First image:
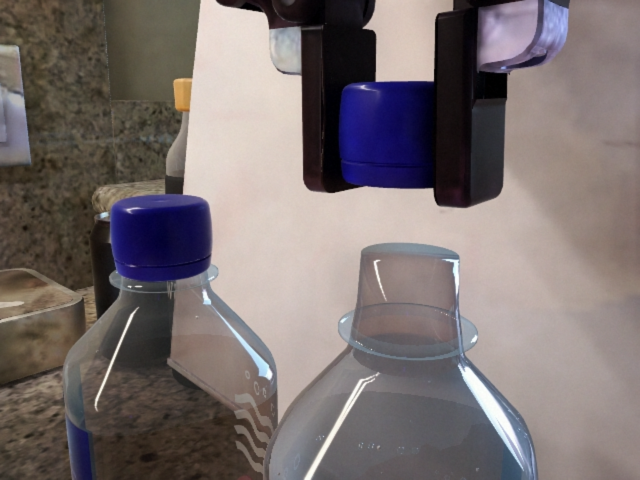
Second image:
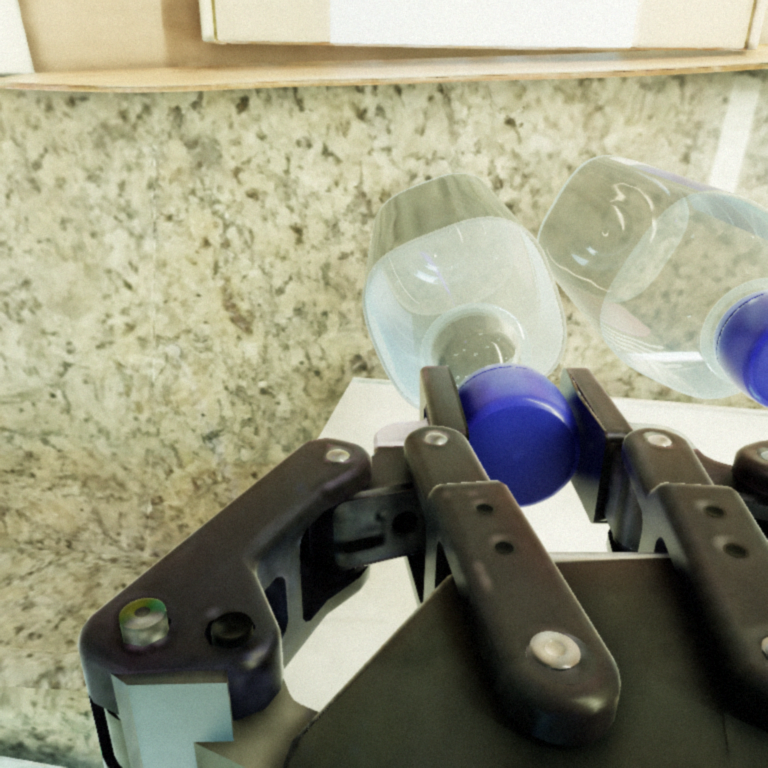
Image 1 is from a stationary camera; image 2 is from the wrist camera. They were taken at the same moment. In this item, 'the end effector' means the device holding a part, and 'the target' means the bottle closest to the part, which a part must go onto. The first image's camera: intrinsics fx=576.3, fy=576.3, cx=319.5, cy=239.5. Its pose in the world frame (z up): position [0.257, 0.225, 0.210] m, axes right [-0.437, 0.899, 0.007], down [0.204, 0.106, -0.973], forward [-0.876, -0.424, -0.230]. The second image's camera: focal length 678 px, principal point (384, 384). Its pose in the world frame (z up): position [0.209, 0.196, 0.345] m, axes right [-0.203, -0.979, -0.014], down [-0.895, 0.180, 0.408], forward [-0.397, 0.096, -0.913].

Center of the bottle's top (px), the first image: (409, 253)
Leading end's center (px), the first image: (404, 180)
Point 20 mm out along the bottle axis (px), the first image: (413, 167)
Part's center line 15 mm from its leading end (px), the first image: (406, 114)
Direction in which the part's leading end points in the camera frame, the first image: [0.00, 0.97, 0.23]
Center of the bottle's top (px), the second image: (483, 381)
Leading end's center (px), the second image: (502, 413)
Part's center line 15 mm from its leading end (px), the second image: (512, 442)
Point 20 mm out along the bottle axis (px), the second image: (492, 414)
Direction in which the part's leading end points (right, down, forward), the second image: [0.01, -0.41, 0.91]
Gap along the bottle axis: 0.017 m
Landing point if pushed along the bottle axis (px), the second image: (493, 386)
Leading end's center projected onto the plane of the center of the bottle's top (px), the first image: (401, 250)

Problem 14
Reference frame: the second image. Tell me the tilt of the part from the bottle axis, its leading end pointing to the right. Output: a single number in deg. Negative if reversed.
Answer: -1

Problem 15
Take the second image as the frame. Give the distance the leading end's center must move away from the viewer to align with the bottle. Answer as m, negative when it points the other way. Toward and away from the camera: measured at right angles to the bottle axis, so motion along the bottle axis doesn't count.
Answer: -0.002

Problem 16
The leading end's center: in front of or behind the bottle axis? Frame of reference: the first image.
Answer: Behind
